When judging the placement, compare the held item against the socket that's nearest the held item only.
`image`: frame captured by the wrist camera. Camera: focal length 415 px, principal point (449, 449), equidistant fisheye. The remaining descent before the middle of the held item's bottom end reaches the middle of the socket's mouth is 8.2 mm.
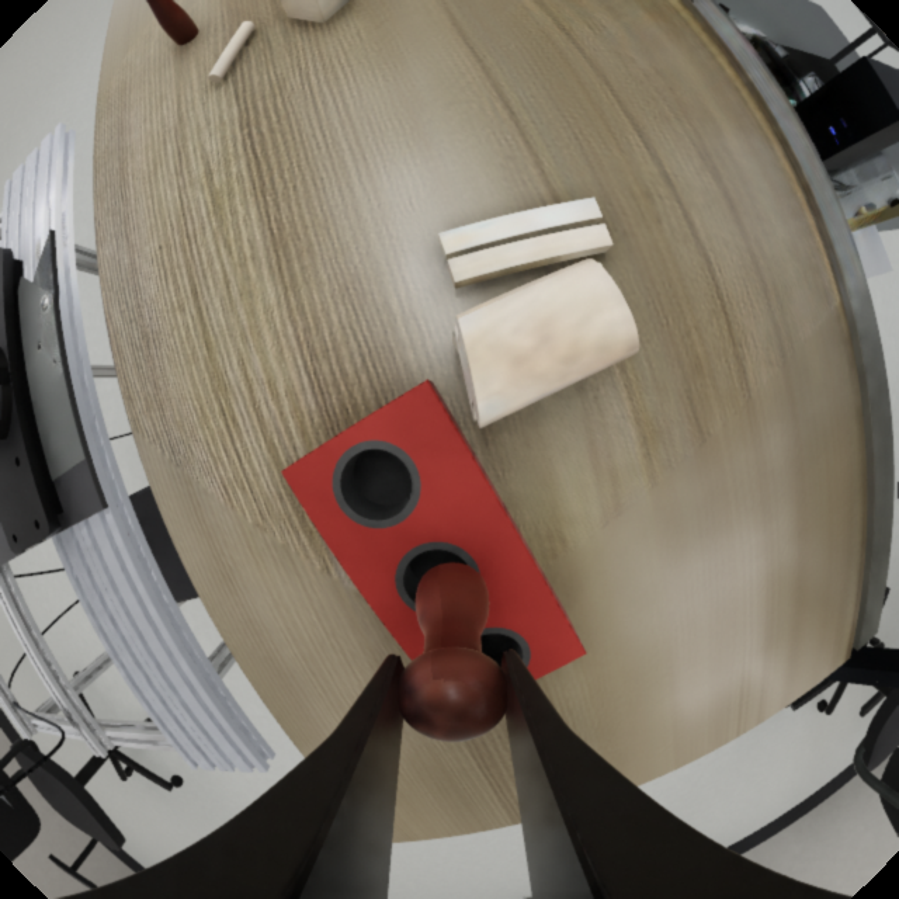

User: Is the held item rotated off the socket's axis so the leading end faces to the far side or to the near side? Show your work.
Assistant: If it were straight, the held item would be seen about 27° from end-on
It's seen about 34° from end-on
Its tail end leans 34 - 27 = 7° to the far side, so its leading end points to the near side
Answer: Near side
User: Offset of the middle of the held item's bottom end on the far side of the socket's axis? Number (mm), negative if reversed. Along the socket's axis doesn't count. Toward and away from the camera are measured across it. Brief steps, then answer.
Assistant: Leading end at (452, 591), socket at (437, 581)
Gap along the axis ≈ 8.2 mm
Pushed straight in, it lands at (452, 580)
Its miss has a component of 1.3 px to the near side
Scale that way ≈ 2.46 px/mm
Offset = 1.3 / 2.46 = 0.5 mm
Answer: -0.5
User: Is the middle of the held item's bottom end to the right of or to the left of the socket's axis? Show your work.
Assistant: Leading end at (452, 591), socket at (437, 581)
Gap along the axis ≈ 8.2 mm
Pushed straight in, it lands at (452, 580)
Its miss has a component of 14.5 px right
Scale that way ≈ 2.79 px/mm
Offset = 14.5 / 2.79 = 5.2 mm
Answer: Right
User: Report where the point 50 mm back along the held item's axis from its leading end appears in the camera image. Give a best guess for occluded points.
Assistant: (452, 700)
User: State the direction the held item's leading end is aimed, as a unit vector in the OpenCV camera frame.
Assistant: [0.01, -0.24, 0.97]
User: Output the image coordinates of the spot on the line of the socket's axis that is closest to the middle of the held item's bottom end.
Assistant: (437, 591)
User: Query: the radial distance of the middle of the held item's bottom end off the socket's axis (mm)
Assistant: 5.2 mm
